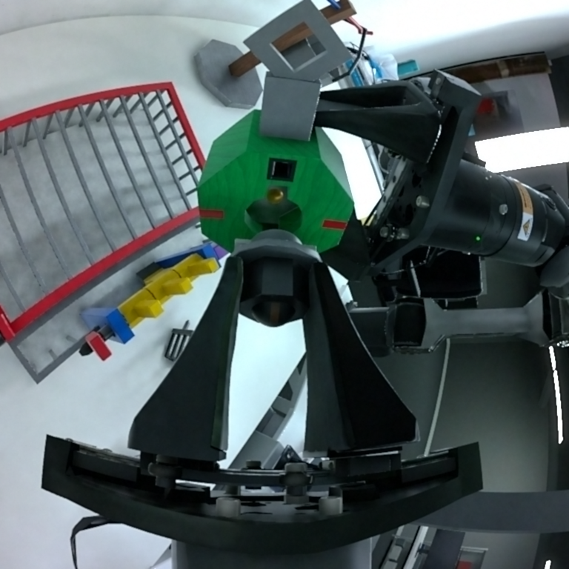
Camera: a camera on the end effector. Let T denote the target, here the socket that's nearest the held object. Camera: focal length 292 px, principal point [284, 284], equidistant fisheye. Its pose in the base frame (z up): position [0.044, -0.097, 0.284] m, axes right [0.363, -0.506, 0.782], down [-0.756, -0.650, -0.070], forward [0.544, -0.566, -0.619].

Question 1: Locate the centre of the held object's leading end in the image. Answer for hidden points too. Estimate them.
[275, 244]
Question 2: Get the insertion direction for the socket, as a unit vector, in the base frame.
[0.93, 0.25, -0.28]
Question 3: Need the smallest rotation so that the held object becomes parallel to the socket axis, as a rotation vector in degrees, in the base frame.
[-1, 2, -1]
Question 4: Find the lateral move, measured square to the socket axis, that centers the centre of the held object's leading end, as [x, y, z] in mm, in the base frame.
[-0.6, 6.9, 4.1]
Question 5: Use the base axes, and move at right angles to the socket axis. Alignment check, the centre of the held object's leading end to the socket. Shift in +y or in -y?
+y
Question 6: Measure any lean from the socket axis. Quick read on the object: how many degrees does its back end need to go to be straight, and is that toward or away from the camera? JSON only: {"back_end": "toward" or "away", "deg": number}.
{"back_end": "toward", "deg": 2}
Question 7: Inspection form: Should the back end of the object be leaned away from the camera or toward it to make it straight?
The back end should be leaned 2° toward the camera.
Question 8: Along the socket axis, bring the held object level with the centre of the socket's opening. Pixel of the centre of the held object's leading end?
[275, 230]
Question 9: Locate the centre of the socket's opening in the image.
[274, 218]
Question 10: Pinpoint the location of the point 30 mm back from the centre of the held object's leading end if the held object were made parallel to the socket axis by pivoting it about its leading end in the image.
[274, 305]
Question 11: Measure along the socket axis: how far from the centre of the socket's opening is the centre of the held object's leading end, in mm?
8.6 mm
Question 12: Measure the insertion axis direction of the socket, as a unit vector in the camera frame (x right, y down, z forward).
[0.00, -0.84, 0.54]
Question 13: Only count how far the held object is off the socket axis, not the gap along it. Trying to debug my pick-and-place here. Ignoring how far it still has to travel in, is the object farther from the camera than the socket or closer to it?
Farther
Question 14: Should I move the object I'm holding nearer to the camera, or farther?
I should move it nearer.
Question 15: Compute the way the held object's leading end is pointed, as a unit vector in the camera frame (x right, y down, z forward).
[0.01, -0.86, 0.50]
